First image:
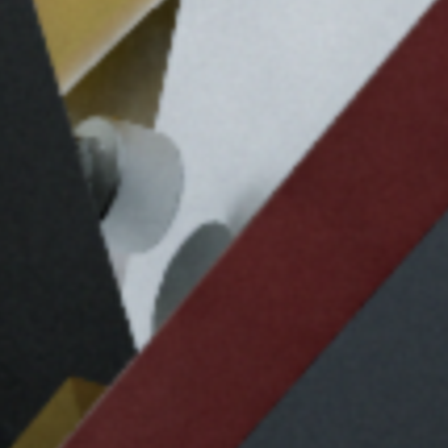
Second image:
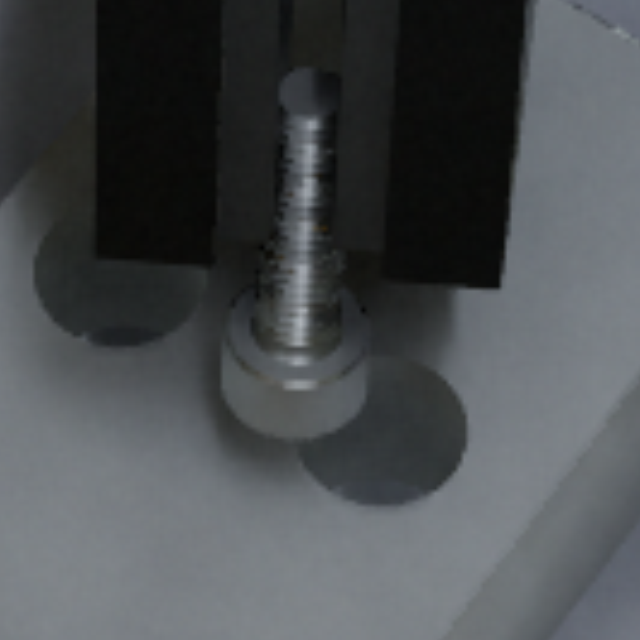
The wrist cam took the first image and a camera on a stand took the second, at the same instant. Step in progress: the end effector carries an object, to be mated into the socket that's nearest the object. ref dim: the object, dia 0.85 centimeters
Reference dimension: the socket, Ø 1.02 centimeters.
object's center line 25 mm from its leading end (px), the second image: x=309, y=105
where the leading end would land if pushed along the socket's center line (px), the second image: x=293, y=443
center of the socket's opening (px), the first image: x=193, y=291
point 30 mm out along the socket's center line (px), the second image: x=391, y=165
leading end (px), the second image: x=294, y=387
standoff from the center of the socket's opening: 6.7 mm
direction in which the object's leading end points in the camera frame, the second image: [-0.09, 0.58, 0.81]
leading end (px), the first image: x=150, y=194
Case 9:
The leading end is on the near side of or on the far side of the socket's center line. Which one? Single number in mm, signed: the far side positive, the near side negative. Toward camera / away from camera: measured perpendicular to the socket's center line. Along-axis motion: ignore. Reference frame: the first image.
-2.0
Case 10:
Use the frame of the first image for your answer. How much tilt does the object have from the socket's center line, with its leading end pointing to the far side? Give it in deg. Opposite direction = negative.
7
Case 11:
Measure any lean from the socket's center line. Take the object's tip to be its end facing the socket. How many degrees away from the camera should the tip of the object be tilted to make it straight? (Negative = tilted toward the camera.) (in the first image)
-7°
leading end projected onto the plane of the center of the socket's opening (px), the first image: x=231, y=230
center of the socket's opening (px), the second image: x=381, y=430
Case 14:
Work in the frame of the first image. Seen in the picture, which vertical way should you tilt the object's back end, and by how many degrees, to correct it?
Up, 6°
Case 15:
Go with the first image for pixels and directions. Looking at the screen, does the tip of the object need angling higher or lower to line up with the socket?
Lower
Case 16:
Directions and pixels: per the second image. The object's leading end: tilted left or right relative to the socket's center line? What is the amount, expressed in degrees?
left, 1 deg
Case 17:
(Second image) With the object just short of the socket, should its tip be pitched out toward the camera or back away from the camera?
Back away from the camera
